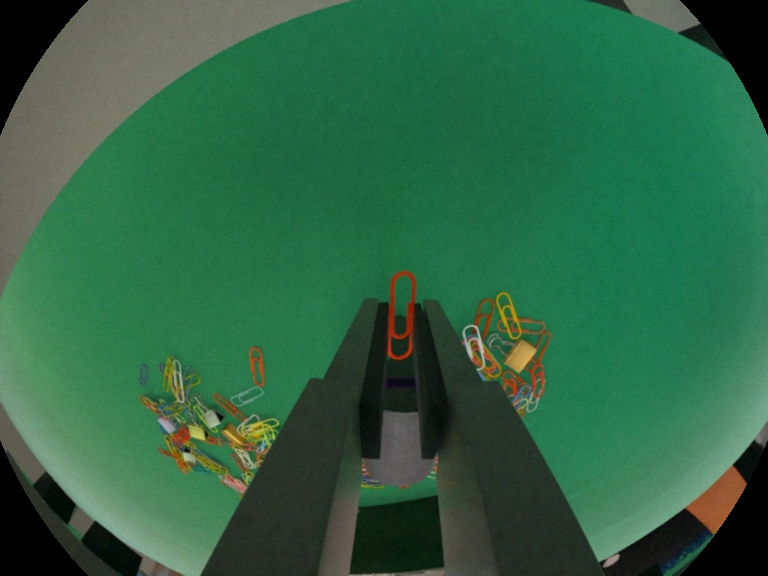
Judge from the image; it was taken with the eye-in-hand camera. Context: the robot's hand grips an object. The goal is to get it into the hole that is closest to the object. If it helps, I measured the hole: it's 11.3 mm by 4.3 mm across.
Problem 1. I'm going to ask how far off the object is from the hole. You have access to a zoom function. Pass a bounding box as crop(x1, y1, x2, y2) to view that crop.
crop(330, 250, 490, 410)
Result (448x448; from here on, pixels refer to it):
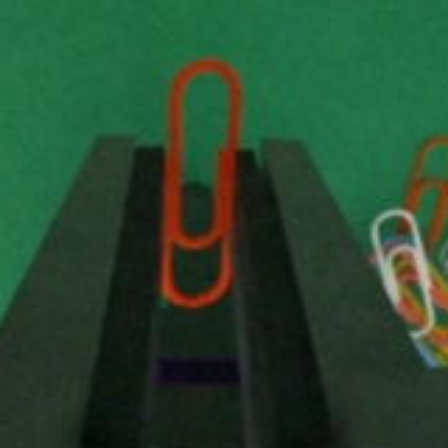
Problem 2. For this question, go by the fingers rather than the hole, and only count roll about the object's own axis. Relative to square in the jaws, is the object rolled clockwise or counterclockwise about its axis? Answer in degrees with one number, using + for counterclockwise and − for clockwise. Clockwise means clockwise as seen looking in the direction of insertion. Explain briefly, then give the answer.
Across its leading end, its midline runs from (168, 309) to (220, 303)
Square in the fingers, that would run from (167, 306) to (221, 307)
So it's rolled about 15° counterclockwise
=> 15
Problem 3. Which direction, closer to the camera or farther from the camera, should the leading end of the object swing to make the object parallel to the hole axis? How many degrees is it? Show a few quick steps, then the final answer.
If it were straight, the object would be seen about 57° from end-on
It's seen about 58° from end-on
Its tail end leans 58 - 57 = 1° farther from the camera, so its leading end points closer to the camera
=> 1° farther
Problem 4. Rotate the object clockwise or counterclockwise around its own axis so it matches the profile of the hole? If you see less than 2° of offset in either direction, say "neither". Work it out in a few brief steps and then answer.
Across its leading end, its midline runs from (168, 309) to (220, 303)
Matched to the hole, that would run from (167, 306) to (221, 306)
So it's rolled about 13° counterclockwise
=> Clockwise
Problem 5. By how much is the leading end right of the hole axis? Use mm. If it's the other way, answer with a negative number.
-1.6
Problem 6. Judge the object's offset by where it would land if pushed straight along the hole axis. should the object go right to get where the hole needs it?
yes
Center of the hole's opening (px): (206, 371)
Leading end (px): (194, 306)
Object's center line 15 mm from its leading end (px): (198, 180)
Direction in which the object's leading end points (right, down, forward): [0.00, 0.95, 0.31]
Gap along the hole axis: 8.7 mm
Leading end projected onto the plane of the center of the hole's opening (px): (192, 370)
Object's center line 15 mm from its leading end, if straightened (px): (199, 181)
